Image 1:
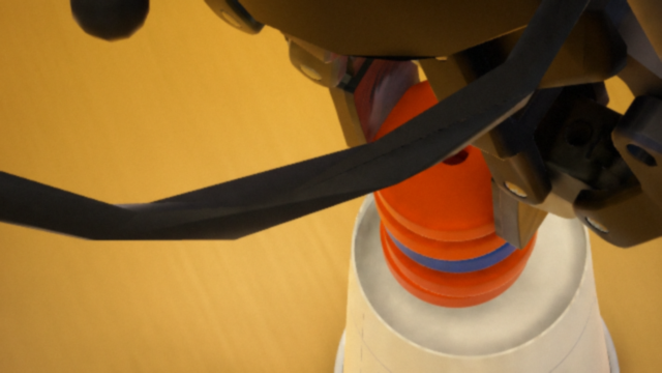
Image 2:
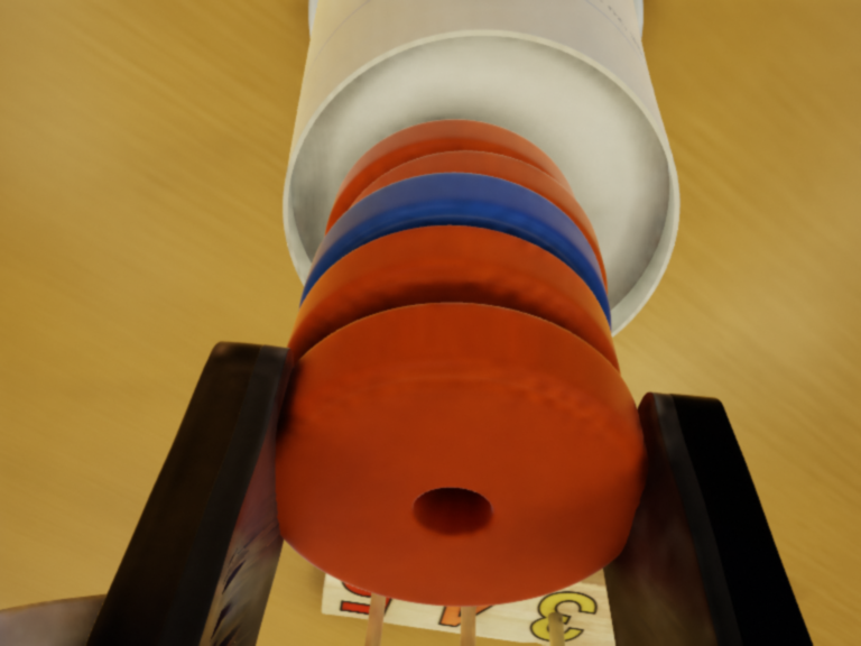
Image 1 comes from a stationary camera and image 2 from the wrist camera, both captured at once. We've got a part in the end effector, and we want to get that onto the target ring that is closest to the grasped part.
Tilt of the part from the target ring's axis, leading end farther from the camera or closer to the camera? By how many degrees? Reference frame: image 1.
farther, 4°

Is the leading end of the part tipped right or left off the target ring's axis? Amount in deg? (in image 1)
right, 2°

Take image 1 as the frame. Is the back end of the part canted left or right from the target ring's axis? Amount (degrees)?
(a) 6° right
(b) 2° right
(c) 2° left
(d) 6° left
c
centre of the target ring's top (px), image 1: (452, 170)
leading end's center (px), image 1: (455, 165)
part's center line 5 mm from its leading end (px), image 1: (453, 157)
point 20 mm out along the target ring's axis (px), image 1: (450, 131)
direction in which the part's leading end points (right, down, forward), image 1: [0.13, 0.36, 0.92]
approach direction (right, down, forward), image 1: [0.10, 0.42, 0.90]
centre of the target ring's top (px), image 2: (449, 416)
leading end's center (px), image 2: (454, 433)
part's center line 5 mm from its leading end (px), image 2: (453, 472)
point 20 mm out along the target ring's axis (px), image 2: (443, 577)
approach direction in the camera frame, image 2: [0.04, -0.59, 0.80]
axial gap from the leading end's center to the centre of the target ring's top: 2.8 mm
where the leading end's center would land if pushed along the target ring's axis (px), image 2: (454, 415)
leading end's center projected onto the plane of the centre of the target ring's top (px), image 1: (455, 171)
